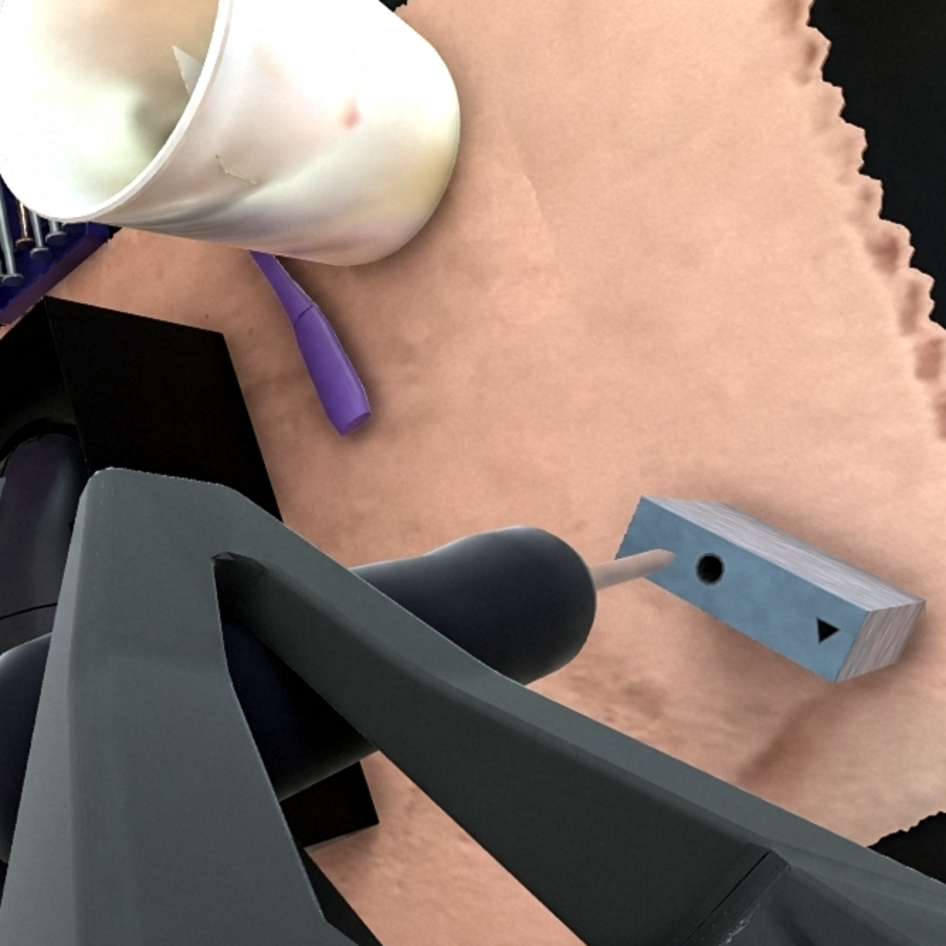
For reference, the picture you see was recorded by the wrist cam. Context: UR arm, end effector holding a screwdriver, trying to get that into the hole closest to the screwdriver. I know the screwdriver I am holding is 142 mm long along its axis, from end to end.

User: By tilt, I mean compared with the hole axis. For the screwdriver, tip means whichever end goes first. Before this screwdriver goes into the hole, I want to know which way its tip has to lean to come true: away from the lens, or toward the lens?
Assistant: Toward the lens

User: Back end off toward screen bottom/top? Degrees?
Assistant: Toward screen bottom, 6°

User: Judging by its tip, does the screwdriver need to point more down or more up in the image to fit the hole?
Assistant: down

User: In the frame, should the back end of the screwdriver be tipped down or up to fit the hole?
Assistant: up

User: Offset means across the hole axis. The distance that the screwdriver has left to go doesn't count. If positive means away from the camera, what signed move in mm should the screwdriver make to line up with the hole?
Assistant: -2 mm

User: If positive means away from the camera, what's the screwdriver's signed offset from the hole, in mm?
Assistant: +2 mm

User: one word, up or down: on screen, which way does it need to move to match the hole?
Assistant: down
